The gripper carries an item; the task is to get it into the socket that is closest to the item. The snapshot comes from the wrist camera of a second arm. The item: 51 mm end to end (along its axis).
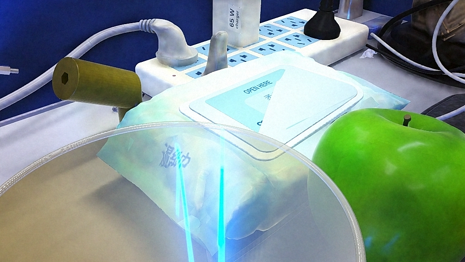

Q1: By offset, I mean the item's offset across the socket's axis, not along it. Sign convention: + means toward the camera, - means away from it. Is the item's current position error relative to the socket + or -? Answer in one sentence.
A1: The error is +.
